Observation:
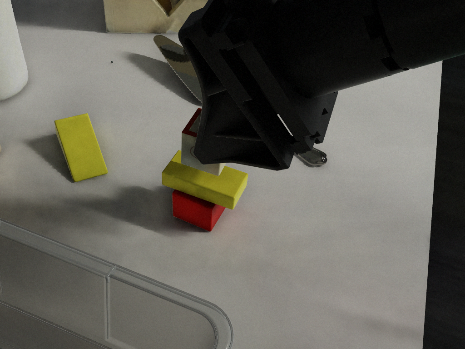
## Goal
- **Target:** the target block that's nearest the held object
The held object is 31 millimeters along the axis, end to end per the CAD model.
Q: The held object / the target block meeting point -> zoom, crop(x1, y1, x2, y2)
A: crop(150, 90, 300, 240)
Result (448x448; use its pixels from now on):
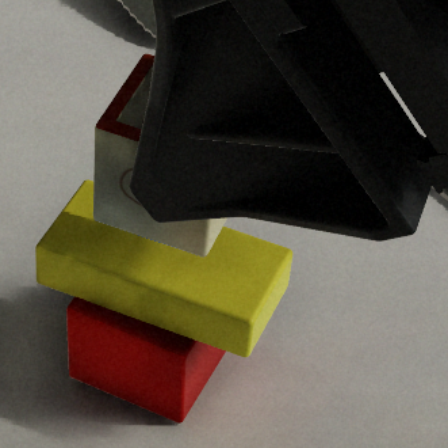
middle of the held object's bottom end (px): [171, 201]
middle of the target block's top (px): [165, 246]
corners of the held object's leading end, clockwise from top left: [139, 145], [248, 181], [205, 260], [91, 221]
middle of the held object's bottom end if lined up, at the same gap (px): [169, 193]
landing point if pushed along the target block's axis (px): [168, 254]
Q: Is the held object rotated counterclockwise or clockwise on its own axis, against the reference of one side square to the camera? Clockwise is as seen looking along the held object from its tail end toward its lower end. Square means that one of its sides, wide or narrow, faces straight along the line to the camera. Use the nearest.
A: clockwise
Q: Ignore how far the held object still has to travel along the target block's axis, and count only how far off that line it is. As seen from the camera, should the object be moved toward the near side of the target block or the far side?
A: far
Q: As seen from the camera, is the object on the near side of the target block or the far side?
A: near
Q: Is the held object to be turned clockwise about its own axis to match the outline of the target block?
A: yes
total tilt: 1°
